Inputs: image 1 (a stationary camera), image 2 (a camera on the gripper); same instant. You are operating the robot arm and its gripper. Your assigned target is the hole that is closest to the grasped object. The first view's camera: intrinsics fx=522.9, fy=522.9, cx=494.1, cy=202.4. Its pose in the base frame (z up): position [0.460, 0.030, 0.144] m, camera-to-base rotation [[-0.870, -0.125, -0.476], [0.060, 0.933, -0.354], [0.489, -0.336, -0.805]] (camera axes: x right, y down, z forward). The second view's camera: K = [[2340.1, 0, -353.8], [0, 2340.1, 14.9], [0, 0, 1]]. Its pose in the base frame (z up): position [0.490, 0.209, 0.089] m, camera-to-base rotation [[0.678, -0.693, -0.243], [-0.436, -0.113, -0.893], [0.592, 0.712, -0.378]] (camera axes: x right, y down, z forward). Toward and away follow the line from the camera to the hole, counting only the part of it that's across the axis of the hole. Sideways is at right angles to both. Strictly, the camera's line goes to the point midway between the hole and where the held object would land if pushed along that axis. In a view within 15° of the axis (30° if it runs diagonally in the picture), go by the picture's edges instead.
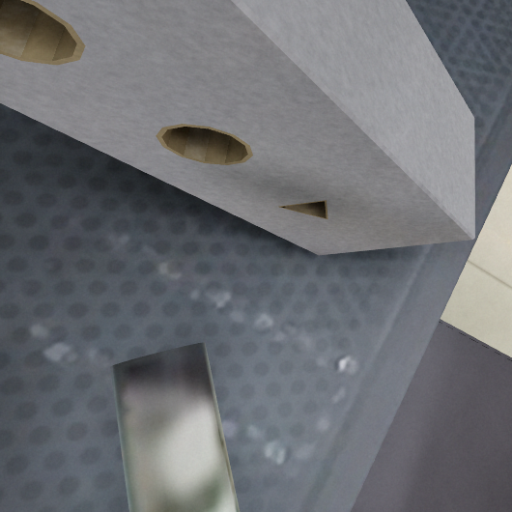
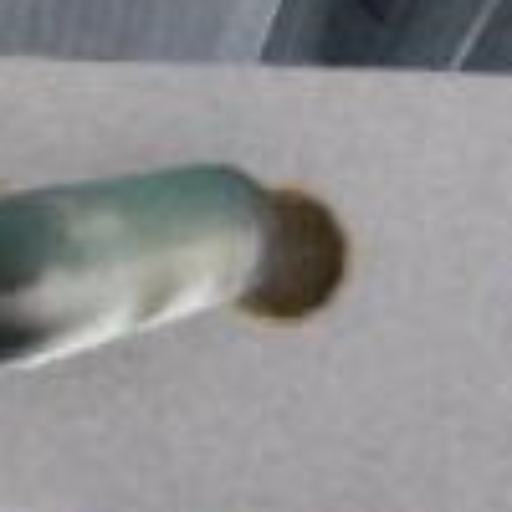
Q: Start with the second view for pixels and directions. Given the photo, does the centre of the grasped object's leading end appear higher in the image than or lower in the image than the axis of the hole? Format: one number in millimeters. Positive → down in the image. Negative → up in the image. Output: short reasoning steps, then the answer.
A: Leading end at (217,230), hole at (278,253)
Gap along the axis ≈ 32.0 mm
Pushed straight in, it lands at (280,252)
Its miss has a component of 1.5 px up in the image
Scale that way ≈ 10.92 px/mm
Offset = 1.5 / 10.92 = 0.1 mm
Answer: -0.1
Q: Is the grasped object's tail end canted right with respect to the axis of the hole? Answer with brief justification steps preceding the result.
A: Leading end at (217,230)
30 mm back along its center line: (25,275)
If it were straight, that would be at (136,202)
The difference has a component of 119.0 px left
At about 14.37 px/mm, that's 119.0 / 14.37 = 8.3 mm
Its tail end leans asin(8.3 / 30) = 16° that way, so its leading end points right
Answer: No
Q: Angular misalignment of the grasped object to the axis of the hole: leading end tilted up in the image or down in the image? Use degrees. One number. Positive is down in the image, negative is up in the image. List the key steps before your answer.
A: Leading end at (217,230)
30 mm back along its center line: (25,275)
If it were straight, that would be at (136,202)
The difference has a component of 68.8 px down in the image
At about 14.57 px/mm, that's 68.8 / 14.57 = 4.7 mm
Its tail end leans asin(4.7 / 30) = 9° that way, so its leading end points up in the image
Answer: -9
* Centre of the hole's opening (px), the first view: (206,146)
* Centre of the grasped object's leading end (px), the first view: (159,353)
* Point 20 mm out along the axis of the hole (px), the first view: (180,268)
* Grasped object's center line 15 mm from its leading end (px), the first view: (177,467)
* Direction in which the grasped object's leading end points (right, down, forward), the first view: [-0.26, -0.95, 0.17]
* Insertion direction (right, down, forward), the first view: [-0.02, -0.93, 0.38]
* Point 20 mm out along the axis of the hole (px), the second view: (240,240)
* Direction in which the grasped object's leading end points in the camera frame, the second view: [0.63, -0.04, 0.77]
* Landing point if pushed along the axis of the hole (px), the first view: (204,145)
